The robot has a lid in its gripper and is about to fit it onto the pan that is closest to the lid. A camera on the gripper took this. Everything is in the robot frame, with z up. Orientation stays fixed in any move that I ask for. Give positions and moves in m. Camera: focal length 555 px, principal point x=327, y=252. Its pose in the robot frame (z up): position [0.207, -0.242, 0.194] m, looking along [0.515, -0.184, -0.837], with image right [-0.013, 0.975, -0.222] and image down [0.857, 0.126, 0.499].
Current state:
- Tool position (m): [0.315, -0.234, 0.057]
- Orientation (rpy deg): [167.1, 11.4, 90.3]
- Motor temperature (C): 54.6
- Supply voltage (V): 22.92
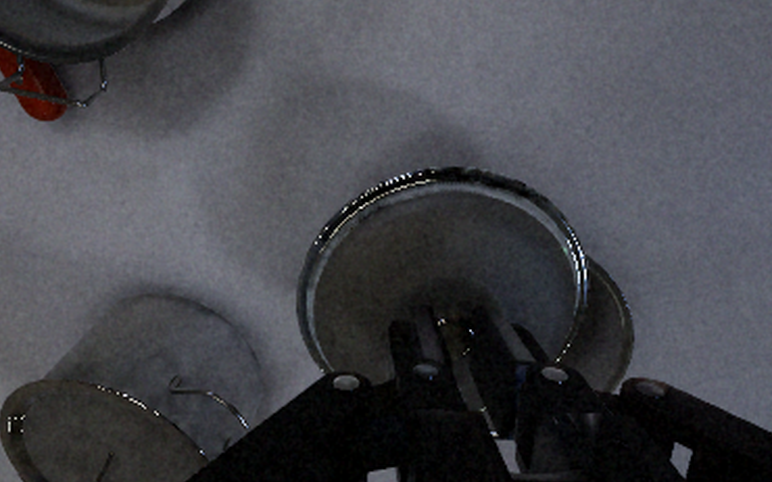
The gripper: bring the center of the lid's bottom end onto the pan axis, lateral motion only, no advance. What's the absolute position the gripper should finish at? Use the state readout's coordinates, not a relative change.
[0.339, -0.216, 0.057]
